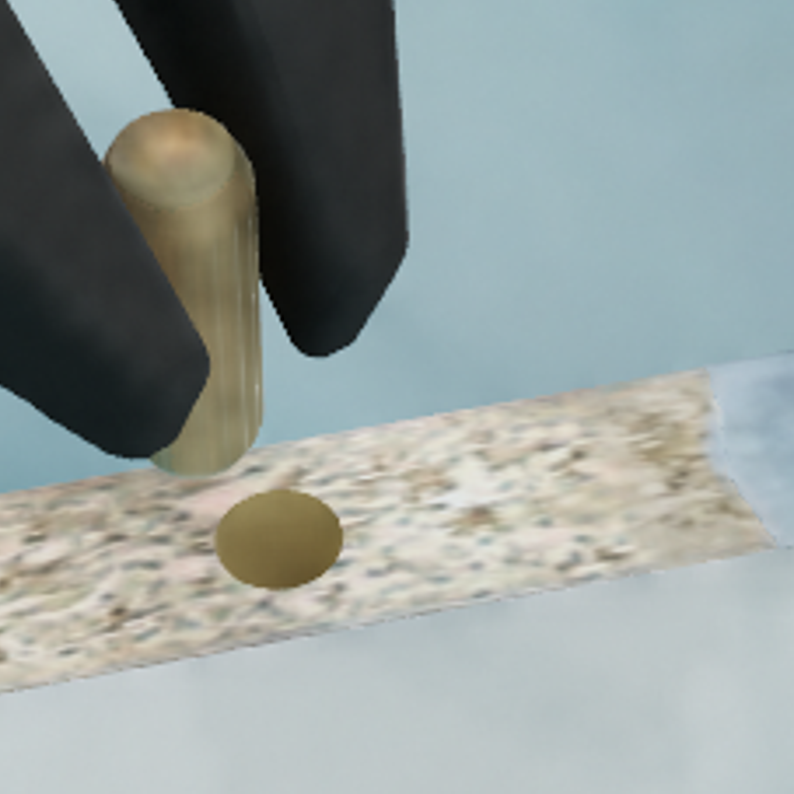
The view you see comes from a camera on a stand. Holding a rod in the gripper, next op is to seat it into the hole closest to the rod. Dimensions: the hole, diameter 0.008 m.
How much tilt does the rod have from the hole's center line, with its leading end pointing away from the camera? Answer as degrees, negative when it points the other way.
10
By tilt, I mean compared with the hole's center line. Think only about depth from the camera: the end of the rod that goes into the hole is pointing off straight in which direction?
Away from the camera
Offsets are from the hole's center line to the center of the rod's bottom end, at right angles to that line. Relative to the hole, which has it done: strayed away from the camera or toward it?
toward
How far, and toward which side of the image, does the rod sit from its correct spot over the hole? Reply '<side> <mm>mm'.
left 4.4mm
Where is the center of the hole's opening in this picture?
[278, 539]
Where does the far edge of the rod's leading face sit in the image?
[192, 380]
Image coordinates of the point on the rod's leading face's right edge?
[259, 429]
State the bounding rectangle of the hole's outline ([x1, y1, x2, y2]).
[214, 490, 343, 590]
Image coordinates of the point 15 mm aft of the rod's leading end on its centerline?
[183, 277]
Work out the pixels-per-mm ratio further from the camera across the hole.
12.6
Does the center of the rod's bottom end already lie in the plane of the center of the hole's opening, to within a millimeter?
No
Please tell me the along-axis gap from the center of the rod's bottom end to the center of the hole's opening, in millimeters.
16.1
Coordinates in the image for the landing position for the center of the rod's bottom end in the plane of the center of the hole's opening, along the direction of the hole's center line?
[213, 610]
